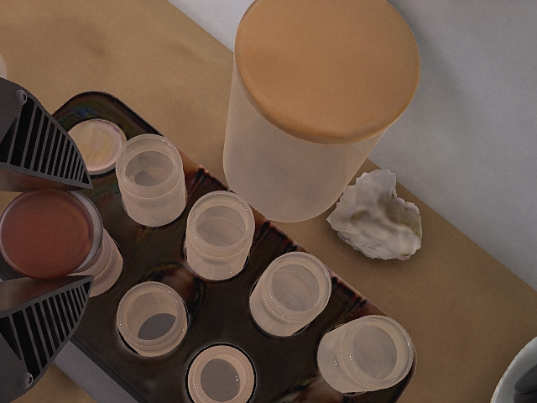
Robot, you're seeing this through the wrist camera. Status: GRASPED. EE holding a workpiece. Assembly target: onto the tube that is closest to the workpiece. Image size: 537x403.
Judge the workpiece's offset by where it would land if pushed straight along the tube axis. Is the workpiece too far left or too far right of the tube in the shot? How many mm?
Right, 1 mm
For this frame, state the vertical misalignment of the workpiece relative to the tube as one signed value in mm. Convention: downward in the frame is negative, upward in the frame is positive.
-3 mm
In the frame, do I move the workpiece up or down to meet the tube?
up
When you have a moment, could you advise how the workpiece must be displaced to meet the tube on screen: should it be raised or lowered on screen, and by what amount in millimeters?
Raised, 3 mm
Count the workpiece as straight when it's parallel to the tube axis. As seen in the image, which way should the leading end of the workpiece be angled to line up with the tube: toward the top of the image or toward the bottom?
bottom
